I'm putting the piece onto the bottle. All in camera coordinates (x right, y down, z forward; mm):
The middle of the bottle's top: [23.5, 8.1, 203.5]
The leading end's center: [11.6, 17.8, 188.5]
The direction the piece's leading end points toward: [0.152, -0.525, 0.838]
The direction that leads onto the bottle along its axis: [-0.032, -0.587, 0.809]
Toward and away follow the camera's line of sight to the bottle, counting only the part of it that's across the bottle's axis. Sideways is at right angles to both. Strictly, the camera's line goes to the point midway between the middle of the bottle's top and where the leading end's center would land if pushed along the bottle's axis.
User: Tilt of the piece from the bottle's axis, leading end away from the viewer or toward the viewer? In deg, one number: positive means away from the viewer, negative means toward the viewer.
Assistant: 6
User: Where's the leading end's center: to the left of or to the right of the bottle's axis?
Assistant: Left
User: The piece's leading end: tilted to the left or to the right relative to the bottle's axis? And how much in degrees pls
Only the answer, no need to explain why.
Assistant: 10° right
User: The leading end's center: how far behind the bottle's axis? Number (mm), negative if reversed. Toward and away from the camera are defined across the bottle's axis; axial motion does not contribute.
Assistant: -3.1
